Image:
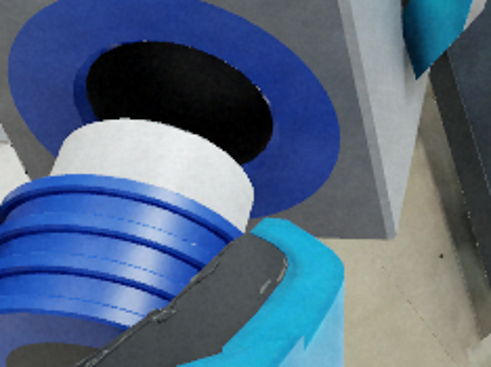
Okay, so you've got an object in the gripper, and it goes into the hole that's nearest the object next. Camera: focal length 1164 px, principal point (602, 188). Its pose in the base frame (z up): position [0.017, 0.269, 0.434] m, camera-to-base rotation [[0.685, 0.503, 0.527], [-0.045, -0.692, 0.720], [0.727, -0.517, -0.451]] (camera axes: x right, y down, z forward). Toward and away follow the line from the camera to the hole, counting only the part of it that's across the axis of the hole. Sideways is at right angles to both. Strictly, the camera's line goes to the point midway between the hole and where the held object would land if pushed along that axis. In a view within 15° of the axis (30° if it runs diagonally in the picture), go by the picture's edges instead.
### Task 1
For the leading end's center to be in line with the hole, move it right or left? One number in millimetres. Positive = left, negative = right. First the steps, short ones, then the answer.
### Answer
Leading end at (160, 173), hole at (177, 115)
Gap along the axis ≈ 13.9 mm
Pushed straight in, it lands at (182, 117)
Its miss has a component of 5.1 px right
Scale that way ≈ 5.91 px/mm
Offset = 5.1 / 5.91 = 0.9 mm
So: 0.9

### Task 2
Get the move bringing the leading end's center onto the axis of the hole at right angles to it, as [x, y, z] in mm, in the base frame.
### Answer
[-0.8, 0.0, -0.4]

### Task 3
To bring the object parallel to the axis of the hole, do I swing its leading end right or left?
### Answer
Right

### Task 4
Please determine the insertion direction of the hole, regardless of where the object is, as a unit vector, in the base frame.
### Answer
[0.00, 0.99, 0.11]

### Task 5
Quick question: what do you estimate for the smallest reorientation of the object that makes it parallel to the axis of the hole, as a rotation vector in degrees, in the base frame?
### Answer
[-5, 0, -4]
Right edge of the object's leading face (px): (252, 203)
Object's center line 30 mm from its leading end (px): (107, 327)
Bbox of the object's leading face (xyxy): [63, 115, 254, 225]
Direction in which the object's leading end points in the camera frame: [0.06, -0.81, 0.58]
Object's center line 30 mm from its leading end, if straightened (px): (104, 316)
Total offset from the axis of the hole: 0.9 mm
